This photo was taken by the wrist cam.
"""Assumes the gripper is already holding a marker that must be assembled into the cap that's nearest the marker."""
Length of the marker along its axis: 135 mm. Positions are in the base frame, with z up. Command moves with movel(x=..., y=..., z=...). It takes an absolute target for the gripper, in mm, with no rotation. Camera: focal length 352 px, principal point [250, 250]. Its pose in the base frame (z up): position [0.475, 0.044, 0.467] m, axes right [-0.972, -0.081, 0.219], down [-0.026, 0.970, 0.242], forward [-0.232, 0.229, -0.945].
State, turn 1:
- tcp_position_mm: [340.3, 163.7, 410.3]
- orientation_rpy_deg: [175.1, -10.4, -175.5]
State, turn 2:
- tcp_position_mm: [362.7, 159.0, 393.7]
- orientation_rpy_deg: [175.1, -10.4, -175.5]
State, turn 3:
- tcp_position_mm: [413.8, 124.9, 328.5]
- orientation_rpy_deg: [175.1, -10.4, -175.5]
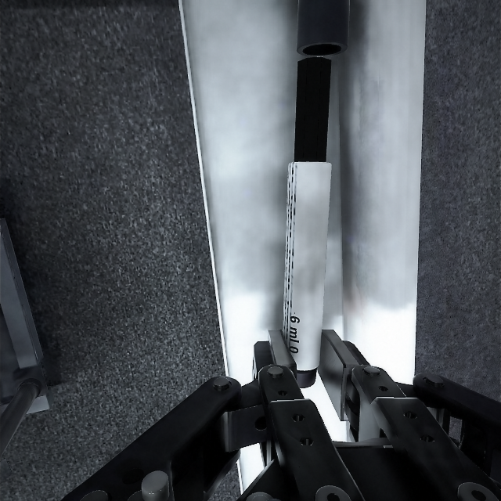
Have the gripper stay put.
movel(x=413.8, y=124.9, z=328.5)

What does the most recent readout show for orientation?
[175.1, -10.4, -175.5]
